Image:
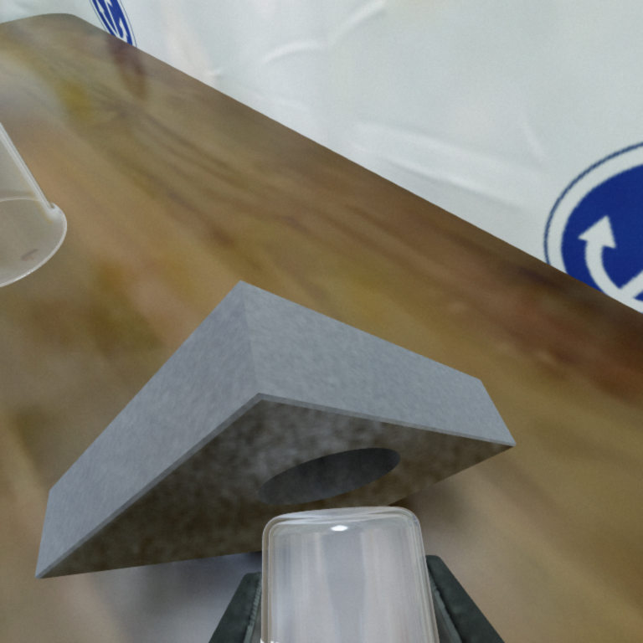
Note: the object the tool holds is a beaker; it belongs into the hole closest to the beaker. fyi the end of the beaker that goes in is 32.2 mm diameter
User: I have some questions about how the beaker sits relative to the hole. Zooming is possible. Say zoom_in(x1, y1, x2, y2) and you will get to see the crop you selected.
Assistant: zoom_in(210, 313, 540, 643)
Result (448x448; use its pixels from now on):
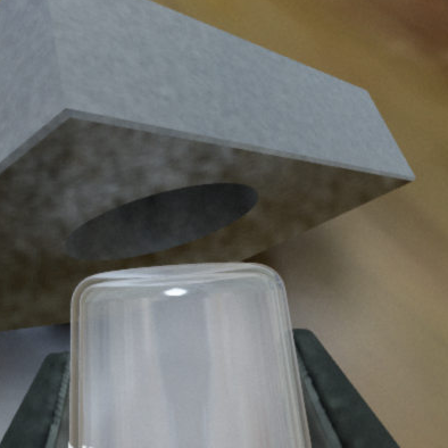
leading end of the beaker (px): (176, 270)
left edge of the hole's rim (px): (65, 253)
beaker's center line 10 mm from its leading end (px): (181, 346)
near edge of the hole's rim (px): (155, 194)
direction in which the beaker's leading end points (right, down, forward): [-0.06, -0.87, 0.50]
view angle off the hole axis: 75°
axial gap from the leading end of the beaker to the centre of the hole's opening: 7.8 mm
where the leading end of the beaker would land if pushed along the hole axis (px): (163, 220)

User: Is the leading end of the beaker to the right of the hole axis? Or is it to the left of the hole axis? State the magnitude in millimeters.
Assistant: right, 0.2 mm

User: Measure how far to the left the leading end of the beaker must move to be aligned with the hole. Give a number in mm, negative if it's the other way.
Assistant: +0.2

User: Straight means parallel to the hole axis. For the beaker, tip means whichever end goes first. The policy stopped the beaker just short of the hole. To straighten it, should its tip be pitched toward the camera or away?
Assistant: Its tip should be pitched away from the camera.

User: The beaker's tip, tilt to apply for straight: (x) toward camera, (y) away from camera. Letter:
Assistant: y

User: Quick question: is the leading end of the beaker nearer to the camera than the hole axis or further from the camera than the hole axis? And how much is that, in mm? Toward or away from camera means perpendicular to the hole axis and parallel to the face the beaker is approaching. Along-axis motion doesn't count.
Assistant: nearer, 2.9 mm
